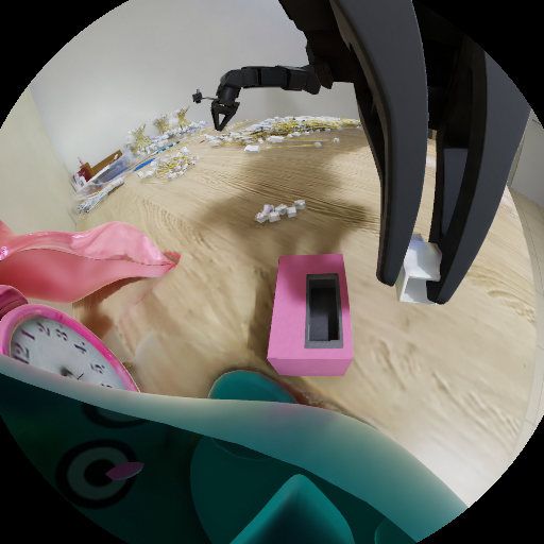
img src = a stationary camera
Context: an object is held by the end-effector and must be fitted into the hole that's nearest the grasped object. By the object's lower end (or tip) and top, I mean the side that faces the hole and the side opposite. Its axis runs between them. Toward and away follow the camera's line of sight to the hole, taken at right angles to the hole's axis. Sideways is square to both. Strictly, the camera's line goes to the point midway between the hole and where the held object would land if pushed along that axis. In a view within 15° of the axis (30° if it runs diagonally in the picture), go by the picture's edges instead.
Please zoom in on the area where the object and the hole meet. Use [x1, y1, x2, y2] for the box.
[230, 190, 510, 470]
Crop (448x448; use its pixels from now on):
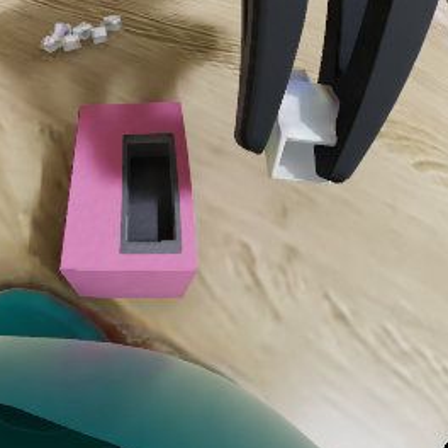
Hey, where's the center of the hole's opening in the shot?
(150, 188)
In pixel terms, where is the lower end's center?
(287, 133)
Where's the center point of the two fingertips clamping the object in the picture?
(285, 162)
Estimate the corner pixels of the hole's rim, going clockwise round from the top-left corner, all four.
(127, 143), (169, 142), (176, 240), (125, 241)
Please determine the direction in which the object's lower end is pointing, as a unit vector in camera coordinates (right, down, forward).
[0.11, 0.84, 0.53]
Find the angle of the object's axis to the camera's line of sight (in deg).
60°
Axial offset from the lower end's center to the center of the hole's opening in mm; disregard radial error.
27.0 mm
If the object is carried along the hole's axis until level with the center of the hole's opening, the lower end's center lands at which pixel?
(250, 207)
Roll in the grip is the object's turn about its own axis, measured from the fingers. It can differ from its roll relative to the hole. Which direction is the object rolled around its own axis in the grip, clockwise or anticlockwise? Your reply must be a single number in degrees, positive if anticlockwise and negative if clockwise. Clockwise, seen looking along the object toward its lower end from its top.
8
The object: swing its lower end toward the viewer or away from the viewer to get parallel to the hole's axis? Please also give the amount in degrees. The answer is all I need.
away, 17°
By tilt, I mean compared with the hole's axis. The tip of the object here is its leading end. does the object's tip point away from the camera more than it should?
no
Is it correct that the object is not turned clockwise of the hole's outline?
No
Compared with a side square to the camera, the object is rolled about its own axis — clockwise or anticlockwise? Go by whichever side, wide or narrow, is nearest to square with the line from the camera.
anticlockwise
